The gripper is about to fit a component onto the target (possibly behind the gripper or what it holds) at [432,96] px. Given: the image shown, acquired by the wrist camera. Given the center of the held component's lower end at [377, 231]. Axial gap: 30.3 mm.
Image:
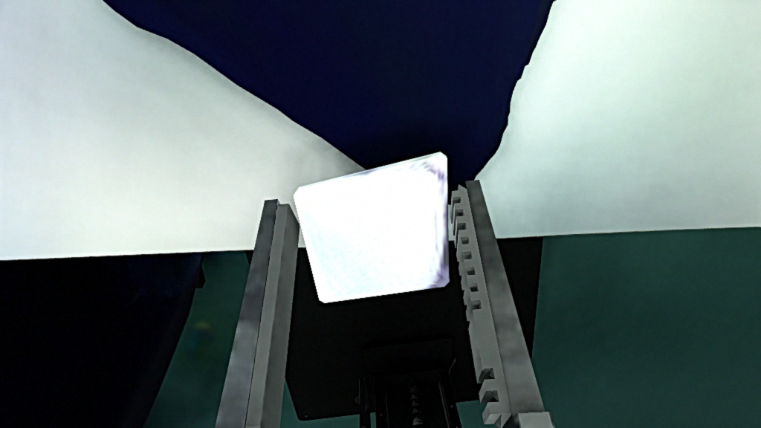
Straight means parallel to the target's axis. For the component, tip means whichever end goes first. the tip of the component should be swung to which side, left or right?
left
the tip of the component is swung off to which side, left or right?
right
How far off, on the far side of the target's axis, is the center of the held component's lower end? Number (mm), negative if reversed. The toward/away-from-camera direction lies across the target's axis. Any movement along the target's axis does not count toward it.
24
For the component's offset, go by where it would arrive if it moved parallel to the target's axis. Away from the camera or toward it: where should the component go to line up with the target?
Toward it
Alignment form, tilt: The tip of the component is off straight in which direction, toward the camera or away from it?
The tip is off straight by 3° away from the camera.
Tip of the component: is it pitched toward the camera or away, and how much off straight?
Away, 3°
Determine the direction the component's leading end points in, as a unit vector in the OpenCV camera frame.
[0.00, -0.44, 0.90]
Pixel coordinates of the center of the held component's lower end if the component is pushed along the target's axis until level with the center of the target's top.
[373, 188]
